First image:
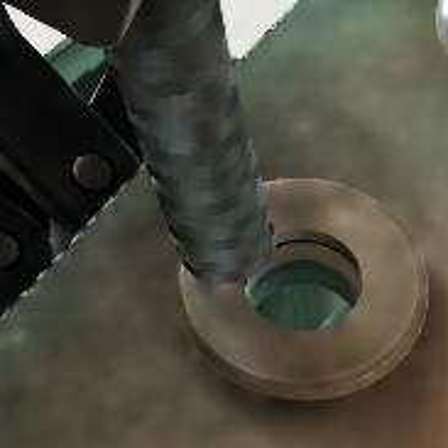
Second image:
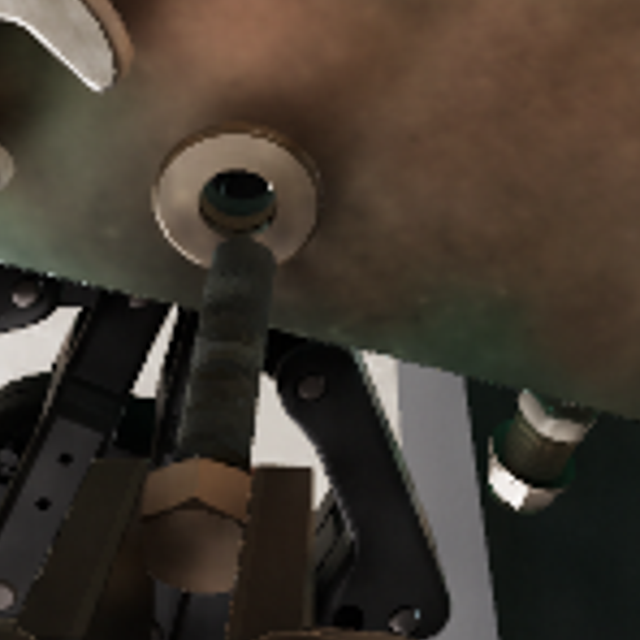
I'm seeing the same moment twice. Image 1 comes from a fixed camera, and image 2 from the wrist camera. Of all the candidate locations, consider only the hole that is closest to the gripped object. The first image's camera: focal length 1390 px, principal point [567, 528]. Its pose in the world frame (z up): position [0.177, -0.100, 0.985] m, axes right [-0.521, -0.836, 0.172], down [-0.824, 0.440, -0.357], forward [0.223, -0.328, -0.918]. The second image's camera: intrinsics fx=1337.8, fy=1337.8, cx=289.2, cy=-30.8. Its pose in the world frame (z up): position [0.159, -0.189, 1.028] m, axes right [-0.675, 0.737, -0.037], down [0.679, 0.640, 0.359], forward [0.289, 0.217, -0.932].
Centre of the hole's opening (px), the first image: [303, 280]
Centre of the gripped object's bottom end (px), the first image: [229, 249]
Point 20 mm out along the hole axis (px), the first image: [302, 153]
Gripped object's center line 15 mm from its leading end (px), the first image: [194, 137]
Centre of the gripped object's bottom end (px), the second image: [244, 258]
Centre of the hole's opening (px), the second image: [237, 204]
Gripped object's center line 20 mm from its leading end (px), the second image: [226, 368]
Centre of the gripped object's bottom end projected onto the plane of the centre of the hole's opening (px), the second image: [245, 246]
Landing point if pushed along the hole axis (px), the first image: [230, 265]
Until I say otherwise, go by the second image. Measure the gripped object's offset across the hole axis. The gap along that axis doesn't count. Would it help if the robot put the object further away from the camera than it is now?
No
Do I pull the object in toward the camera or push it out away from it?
Pull it in toward the camera, 6.7 mm.
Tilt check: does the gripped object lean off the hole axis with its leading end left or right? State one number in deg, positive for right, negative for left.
1
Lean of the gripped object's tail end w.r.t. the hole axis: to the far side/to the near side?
Far side
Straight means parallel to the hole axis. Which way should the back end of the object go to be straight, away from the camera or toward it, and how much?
Toward the camera, 10 degrees.
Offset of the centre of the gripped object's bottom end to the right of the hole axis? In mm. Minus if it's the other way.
1.9
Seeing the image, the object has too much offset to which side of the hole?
The right
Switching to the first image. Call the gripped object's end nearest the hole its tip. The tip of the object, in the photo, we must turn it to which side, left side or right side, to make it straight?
left
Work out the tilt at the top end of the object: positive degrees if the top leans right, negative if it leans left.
-8°
